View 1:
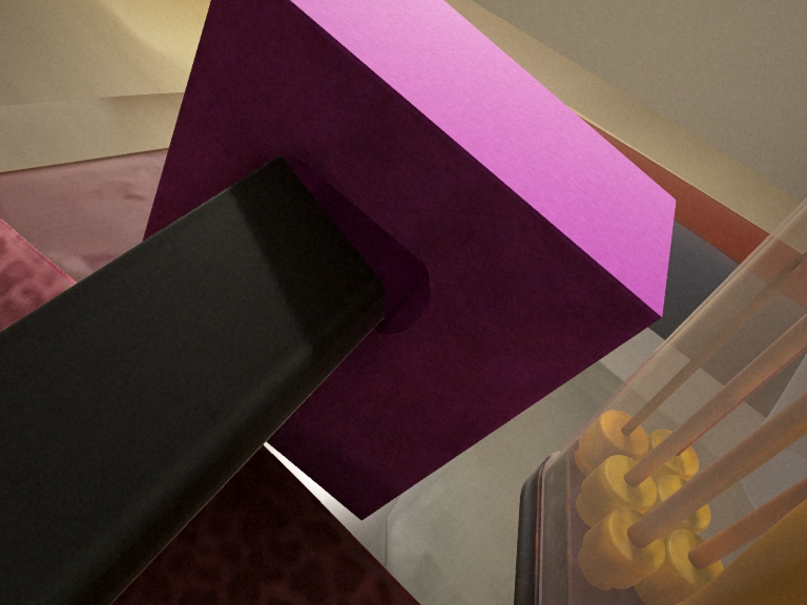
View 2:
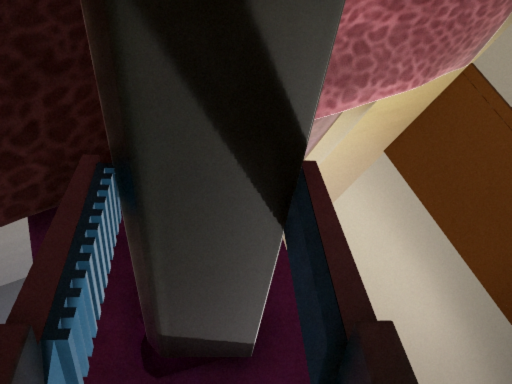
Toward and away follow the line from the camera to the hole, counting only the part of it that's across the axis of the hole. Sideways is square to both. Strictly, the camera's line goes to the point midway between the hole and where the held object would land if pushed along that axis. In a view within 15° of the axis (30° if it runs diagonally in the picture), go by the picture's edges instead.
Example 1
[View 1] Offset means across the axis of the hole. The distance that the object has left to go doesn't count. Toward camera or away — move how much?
2 mm toward the camera.
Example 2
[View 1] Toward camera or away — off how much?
2 mm away from the camera.
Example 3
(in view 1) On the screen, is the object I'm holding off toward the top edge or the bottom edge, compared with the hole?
top
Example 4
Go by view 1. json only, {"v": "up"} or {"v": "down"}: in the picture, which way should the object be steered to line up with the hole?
{"v": "down"}
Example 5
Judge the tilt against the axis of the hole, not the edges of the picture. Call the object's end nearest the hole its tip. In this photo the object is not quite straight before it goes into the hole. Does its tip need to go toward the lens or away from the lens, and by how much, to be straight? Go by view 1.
Away from the lens, 13°
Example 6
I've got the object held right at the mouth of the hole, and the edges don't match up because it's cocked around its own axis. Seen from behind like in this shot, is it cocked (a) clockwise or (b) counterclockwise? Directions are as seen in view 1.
a
